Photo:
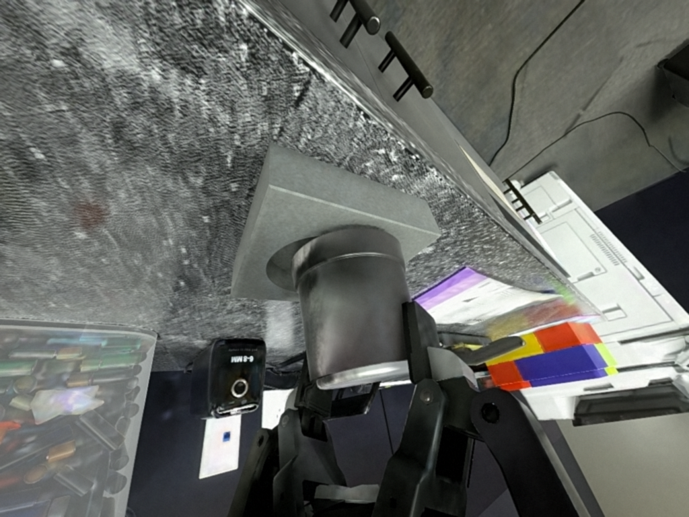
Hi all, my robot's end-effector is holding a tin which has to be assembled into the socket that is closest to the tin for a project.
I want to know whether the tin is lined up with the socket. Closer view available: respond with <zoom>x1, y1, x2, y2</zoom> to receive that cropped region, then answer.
<zoom>190, 150, 520, 480</zoom>
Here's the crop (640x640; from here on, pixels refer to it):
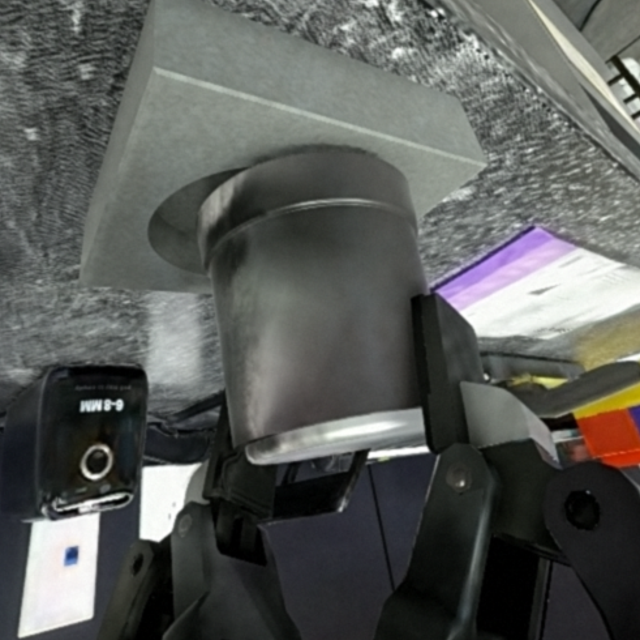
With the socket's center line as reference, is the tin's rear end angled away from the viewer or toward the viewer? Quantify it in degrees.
away, 1°
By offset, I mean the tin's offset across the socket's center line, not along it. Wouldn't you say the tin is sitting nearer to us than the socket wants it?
Yes
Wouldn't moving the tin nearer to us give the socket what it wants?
No
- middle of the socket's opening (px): [258, 232]
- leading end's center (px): [304, 218]
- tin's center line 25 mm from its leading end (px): [316, 284]
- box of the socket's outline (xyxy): [147, 165, 362, 277]
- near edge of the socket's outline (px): [243, 167]
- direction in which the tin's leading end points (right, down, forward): [-0.15, -0.85, 0.51]
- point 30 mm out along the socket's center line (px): [267, 308]
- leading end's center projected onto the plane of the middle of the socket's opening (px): [302, 210]
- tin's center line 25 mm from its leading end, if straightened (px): [316, 284]
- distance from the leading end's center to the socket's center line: 20.2 mm
